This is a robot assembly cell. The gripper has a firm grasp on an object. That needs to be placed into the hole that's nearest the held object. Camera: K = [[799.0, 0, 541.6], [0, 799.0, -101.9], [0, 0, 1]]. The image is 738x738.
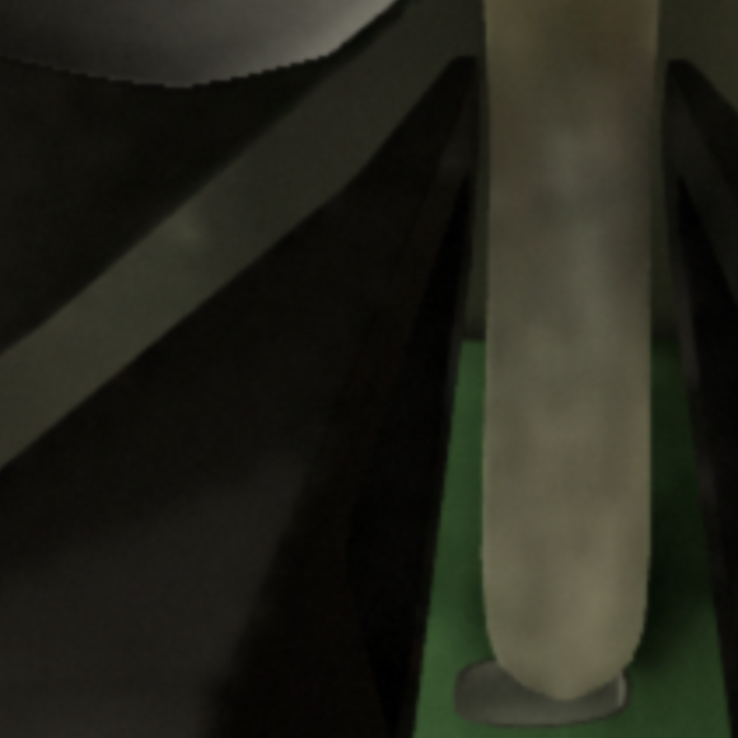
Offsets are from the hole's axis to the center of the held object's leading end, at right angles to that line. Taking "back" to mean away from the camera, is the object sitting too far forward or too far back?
too far back
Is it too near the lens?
No
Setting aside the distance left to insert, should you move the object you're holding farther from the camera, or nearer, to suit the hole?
Nearer
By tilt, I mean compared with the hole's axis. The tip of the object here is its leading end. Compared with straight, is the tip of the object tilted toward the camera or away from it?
The tip is tilted 6° toward the camera.
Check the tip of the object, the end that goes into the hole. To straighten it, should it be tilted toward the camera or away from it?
Away from it
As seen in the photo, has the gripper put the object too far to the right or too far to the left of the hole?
It has put it too far to the right.
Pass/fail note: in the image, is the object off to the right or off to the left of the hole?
Off to the right
